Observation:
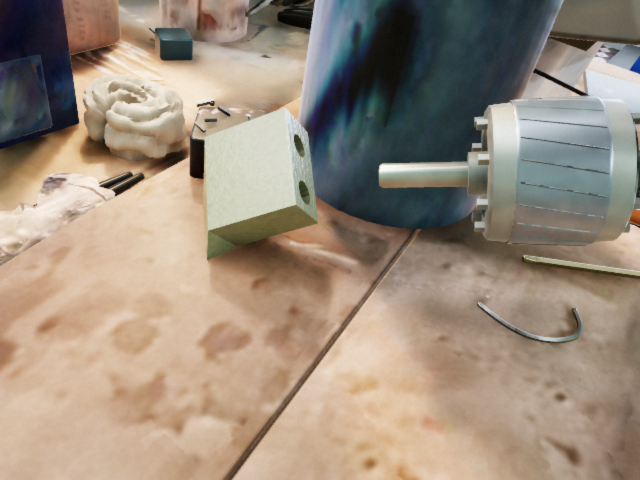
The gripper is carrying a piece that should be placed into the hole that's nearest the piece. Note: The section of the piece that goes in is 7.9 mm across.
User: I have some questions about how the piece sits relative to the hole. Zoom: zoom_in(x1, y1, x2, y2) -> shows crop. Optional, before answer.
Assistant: zoom_in(200, 10, 480, 290)
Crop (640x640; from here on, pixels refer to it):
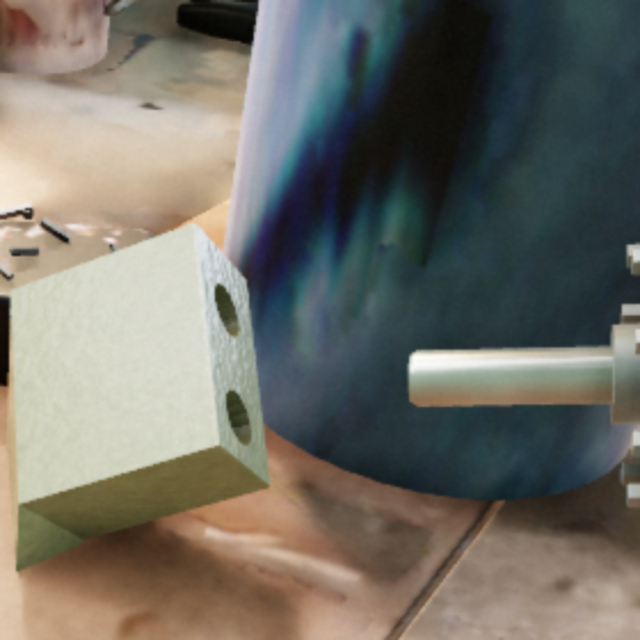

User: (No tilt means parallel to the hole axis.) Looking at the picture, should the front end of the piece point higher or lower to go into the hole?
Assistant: lower

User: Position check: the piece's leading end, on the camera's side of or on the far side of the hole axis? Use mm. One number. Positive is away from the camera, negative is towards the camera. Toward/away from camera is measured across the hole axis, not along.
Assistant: -4

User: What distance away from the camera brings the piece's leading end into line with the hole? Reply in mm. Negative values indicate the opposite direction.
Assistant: 4

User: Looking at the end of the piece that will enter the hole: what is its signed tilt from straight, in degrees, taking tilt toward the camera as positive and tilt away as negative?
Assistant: 5°

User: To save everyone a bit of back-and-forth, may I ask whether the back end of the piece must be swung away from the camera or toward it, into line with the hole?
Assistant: Toward
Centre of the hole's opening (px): (238, 417)
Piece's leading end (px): (410, 378)
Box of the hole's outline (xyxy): [225, 389, 251, 445]
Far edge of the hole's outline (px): (248, 415)
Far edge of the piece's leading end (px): (413, 377)
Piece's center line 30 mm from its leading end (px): (626, 374)
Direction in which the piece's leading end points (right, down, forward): [-0.98, -0.01, 0.22]
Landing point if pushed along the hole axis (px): (234, 431)
